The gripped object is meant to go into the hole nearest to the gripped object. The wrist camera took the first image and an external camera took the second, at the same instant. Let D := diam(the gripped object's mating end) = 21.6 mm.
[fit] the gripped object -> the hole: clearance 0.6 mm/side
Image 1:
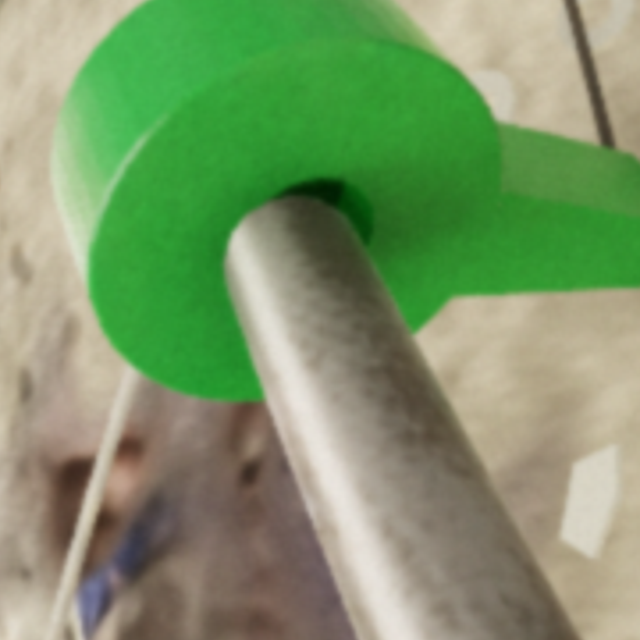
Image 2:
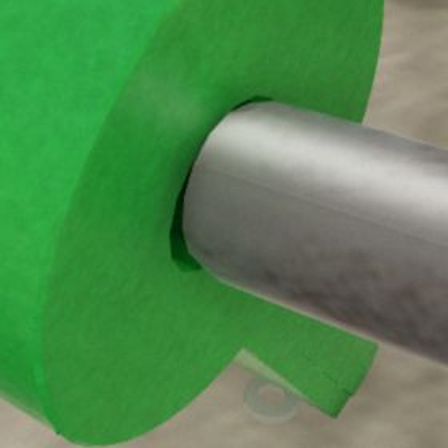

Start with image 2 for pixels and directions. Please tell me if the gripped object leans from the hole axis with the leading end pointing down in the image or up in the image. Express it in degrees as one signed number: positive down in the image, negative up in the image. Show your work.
Leading end at [234, 186]
20 mm back along its center line: [392, 239]
If it were straight, that would be at [392, 260]
The difference has a component of 19.3 px up in the image
At about 9.31 px/mm, that's 19.3 / 9.31 = 2.1 mm
Its rear end leans asin(2.1 / 20) = 6° that way, so its leading end points down in the image
=> 6
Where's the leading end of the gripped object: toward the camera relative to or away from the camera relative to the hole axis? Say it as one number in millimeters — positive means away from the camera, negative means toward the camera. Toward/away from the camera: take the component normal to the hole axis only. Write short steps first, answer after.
Image 2: leading end at [234, 186], hole at [226, 185]
Image 1: leading end at [288, 251], hole at [307, 238]
Let g be the gap along the axis, d the offset away from image 2's camera, and s the offset downward in image 2
s ≈ -0.3 mm
In image 2 it looks 0.8 mm out along the axis: 0.92 g + 0.39 d = 0.8
In image 1 it looks -3.7 mm across the axis (right is positive): 0.87 d - 0.5 s = -3.7
Solving: g = 2.7 mm, d = -4.4 mm
=> -4.4
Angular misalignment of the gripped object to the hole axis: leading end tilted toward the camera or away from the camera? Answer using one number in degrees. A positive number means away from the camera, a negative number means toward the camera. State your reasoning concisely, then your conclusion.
If it were straight, the gripped object would be seen about 67° from end-on
It's seen about 60° from end-on
Its rear end leans 67 - 60 = 7° toward the camera, so its leading end points away from the camera
=> 7
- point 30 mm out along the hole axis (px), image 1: [383, 362]
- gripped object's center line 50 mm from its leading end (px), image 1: [384, 462]
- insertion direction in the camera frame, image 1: [-0.46, -0.65, 0.60]
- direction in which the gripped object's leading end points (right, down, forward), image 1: [-0.37, -0.59, 0.72]
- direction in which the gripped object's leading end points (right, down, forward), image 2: [-0.67, -0.27, 0.69]
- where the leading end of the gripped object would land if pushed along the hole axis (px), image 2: [214, 176]
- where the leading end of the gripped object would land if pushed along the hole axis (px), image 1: [282, 241]
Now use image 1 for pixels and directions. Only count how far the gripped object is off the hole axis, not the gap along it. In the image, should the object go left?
No
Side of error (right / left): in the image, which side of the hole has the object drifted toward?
Left
